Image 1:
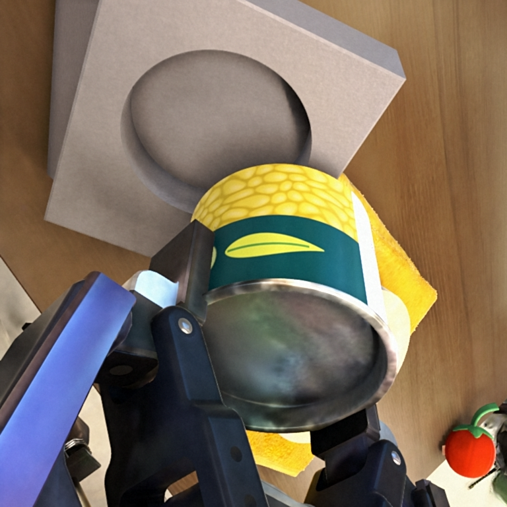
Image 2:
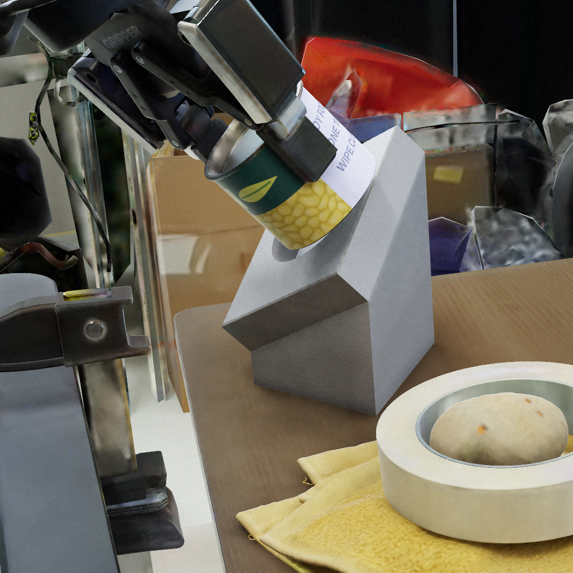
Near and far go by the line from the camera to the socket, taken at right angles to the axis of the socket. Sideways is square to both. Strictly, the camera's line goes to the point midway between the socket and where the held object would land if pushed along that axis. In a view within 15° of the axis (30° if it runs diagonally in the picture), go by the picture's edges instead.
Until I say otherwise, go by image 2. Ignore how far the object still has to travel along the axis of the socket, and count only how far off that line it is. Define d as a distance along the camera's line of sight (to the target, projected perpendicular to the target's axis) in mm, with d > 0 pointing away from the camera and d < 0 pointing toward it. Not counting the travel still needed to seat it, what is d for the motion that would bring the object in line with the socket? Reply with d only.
36.3
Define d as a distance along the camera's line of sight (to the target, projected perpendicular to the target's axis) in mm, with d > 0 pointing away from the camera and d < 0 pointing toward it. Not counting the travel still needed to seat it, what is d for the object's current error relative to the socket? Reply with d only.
-36.3
